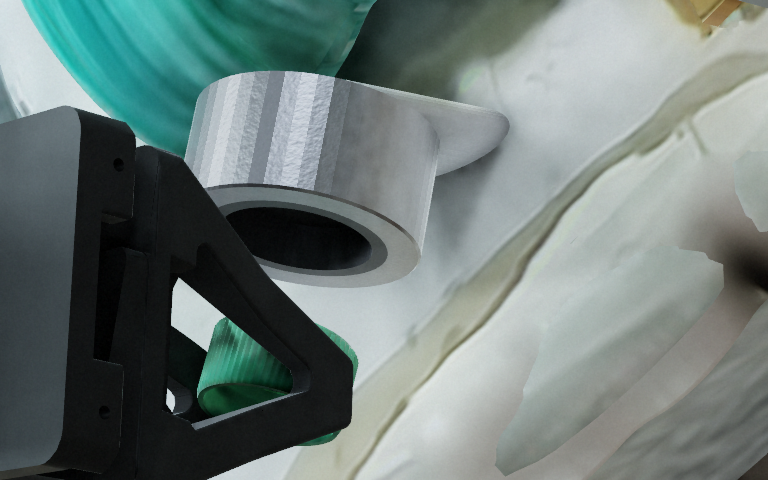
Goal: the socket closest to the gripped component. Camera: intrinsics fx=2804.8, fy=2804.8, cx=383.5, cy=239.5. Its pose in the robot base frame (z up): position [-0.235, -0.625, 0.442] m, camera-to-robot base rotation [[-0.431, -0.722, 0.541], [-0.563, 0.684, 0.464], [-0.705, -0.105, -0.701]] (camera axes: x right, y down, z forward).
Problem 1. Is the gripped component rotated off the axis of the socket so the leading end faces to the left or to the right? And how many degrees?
3.7 degrees right

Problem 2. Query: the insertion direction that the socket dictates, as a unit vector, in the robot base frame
[0.79, -0.54, -0.28]

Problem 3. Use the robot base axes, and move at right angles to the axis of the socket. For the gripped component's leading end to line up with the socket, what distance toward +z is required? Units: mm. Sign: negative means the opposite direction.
3

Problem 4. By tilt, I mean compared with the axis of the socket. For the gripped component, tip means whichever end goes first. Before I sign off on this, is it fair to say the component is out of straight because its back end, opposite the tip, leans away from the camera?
No

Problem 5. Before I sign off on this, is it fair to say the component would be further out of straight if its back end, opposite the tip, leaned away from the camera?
No

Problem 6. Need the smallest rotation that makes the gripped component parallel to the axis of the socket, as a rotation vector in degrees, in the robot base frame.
[-3, -4, 0]
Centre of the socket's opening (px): (296, 239)
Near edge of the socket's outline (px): (301, 210)
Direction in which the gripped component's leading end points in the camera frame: [0.22, -0.88, 0.43]
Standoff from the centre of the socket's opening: 23 mm
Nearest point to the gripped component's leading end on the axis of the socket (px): (277, 338)
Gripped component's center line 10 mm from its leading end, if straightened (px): (278, 386)
